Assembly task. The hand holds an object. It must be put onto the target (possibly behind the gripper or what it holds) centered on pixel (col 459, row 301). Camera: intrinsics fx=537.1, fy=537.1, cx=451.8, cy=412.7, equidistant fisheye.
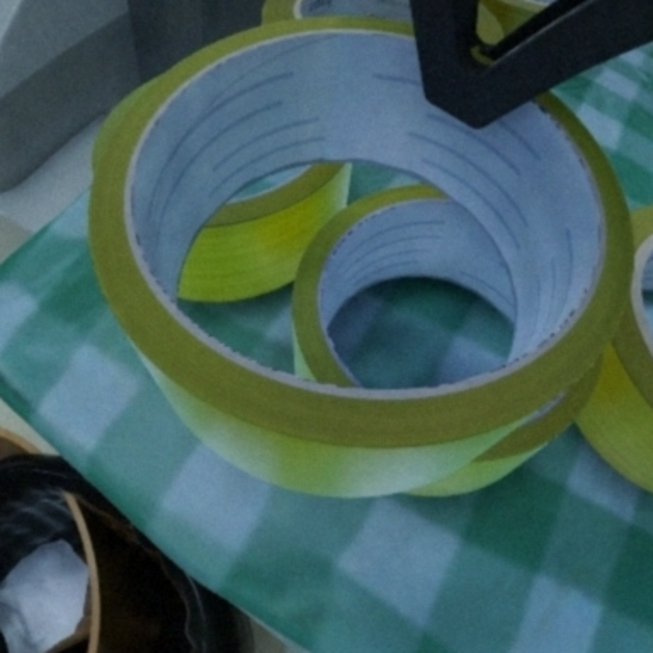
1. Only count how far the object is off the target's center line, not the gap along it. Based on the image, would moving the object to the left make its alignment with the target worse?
Yes
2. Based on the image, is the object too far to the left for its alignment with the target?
Yes
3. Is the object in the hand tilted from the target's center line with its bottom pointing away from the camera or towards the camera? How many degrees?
3° away
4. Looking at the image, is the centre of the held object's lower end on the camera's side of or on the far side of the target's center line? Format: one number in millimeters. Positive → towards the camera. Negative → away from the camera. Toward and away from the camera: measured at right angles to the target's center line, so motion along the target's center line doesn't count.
21.0
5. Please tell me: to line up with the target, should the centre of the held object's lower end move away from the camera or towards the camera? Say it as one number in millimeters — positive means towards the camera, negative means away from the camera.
-21.0
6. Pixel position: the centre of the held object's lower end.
(350, 289)
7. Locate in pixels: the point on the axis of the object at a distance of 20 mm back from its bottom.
(361, 235)
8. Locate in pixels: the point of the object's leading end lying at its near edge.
(280, 487)
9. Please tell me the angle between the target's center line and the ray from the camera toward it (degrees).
36
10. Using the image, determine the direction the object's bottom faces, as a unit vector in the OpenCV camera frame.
[-0.27, 0.30, 0.92]
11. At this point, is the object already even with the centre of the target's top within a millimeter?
No
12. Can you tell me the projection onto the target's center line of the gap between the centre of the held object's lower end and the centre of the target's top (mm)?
21.2
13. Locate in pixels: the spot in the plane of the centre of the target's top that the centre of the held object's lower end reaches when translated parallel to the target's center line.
(343, 335)
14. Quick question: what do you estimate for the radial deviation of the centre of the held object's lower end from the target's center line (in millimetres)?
33.5
